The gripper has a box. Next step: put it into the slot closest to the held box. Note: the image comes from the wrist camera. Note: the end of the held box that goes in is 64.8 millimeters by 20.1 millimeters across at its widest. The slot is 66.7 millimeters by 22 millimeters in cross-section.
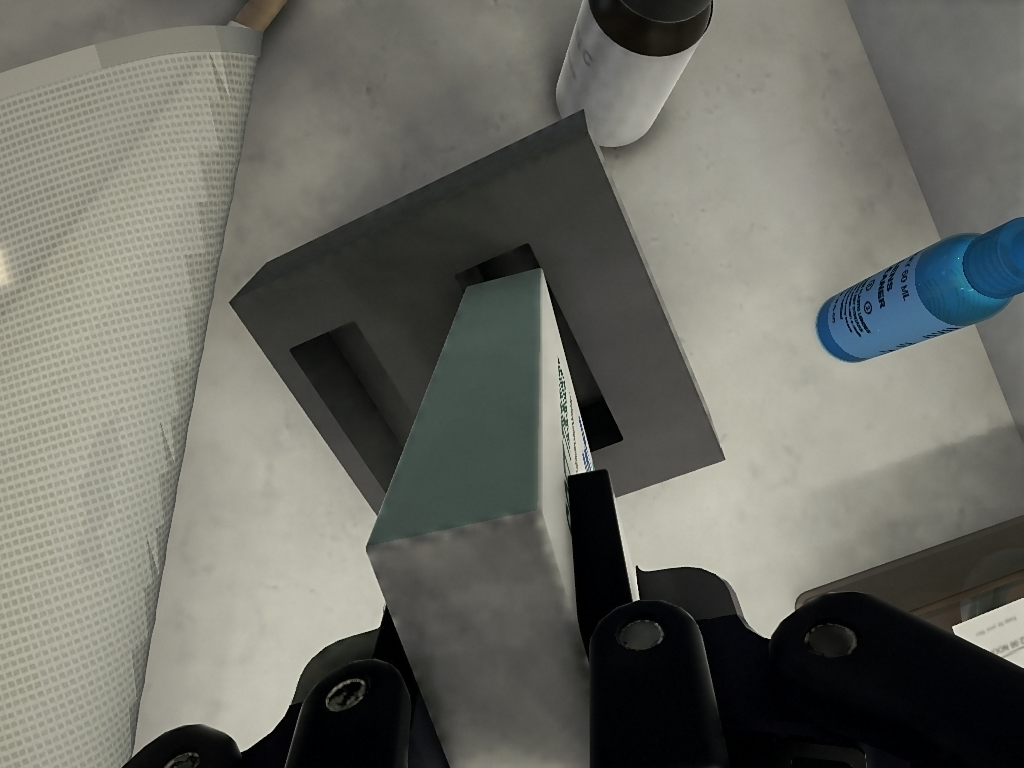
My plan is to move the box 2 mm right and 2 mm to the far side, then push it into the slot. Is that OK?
Not yet. That move goes the wrong way. Tilt the box's tail end 7.9° to the far side, pivoting on its leading end. Twist it 10.2° counterclockwise, as seen from its tail end. Shift the box 2 mm right and 2 mm to the near side. Then slide it straight in.

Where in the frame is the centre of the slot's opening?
(543, 362)

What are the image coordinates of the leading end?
(535, 392)

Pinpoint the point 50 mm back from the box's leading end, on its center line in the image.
(533, 481)

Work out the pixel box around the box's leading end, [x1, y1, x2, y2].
[465, 266, 599, 503]

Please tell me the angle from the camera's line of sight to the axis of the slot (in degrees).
27.2°

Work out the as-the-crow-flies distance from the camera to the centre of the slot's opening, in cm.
21.7 cm

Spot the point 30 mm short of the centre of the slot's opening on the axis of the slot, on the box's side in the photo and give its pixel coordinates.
(541, 417)

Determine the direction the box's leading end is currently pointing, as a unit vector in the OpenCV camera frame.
[0.04, -0.36, 0.93]

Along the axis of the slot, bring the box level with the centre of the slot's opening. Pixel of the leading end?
(536, 368)
